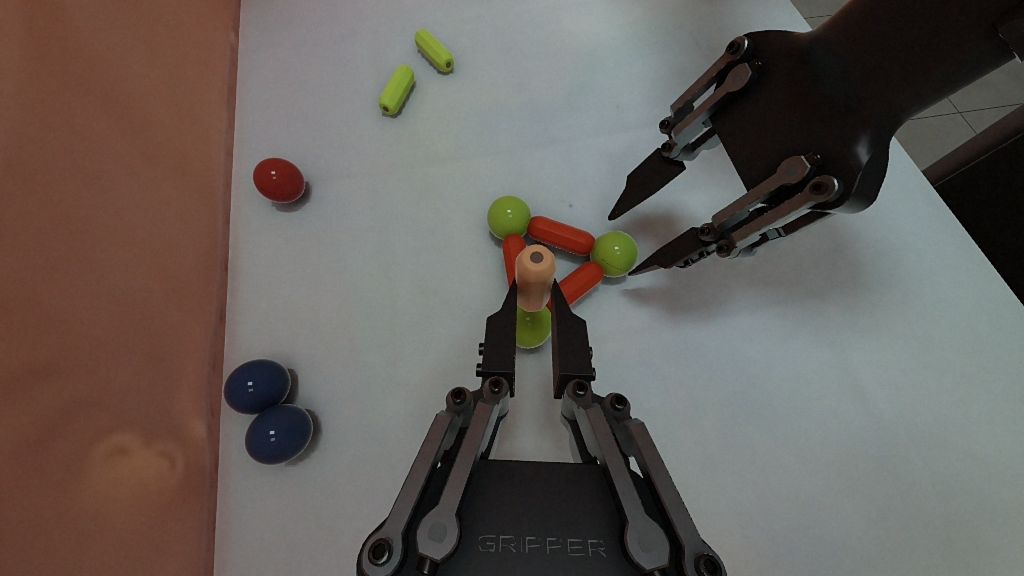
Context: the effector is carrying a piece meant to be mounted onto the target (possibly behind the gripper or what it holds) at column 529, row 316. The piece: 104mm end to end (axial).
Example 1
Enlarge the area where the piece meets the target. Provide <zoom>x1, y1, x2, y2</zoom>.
<zoom>490, 270, 590, 370</zoom>
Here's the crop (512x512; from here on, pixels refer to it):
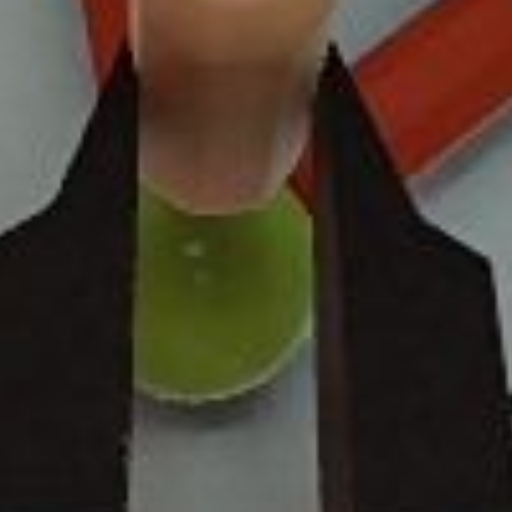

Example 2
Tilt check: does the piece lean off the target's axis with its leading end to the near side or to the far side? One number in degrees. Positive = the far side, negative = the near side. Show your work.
If it were straight, the piece would be seen about 15° from end-on
It's seen about 19° from end-on
Its top leans 19 - 15 = 4° to the far side, so its leading end points to the near side
Answer: -4
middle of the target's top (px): (199, 238)
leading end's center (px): (202, 235)
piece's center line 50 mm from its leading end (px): (222, 69)
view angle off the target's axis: 15 deg
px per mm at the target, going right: 8.0
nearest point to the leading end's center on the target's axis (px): (200, 234)
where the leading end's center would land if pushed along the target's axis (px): (201, 239)
